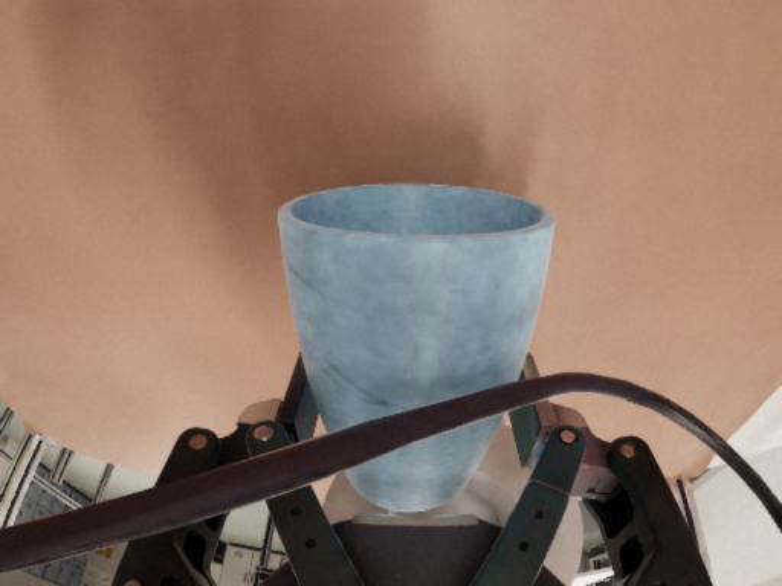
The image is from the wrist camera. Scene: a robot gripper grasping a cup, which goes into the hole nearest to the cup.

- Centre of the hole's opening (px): (455, 526)
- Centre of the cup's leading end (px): (408, 462)
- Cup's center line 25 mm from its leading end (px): (410, 420)
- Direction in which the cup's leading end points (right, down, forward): [0.00, 0.91, 0.40]
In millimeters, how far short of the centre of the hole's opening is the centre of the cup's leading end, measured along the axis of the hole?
Hard to tell from this far: probably 36 to 59 mm. A closer look would settle it.
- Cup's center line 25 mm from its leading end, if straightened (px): (410, 436)
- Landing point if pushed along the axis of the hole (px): (406, 498)
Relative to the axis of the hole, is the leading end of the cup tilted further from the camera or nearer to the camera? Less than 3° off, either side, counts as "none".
Nearer
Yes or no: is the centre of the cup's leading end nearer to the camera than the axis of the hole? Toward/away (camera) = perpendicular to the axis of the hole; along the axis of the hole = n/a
No
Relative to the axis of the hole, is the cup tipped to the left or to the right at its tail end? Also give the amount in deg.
4° left
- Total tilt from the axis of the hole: 18°
